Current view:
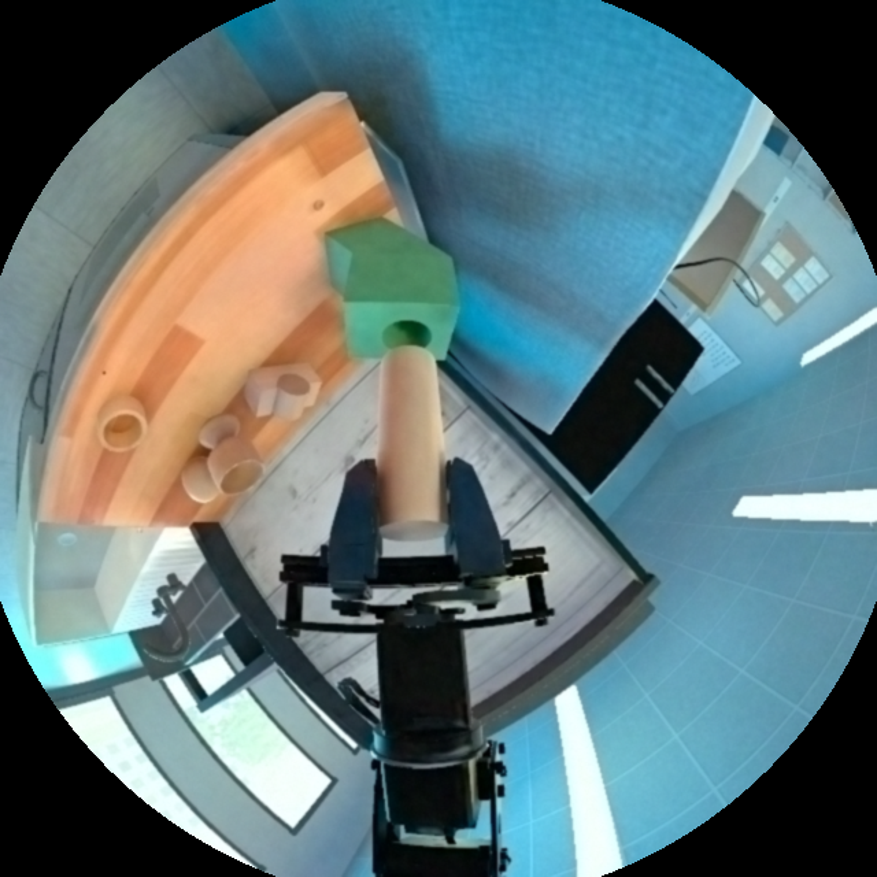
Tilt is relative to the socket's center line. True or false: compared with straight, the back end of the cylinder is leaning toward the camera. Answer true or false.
true

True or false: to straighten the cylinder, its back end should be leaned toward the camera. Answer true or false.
false

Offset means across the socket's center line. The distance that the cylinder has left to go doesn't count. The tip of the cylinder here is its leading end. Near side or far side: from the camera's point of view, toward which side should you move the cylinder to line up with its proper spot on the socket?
Far side
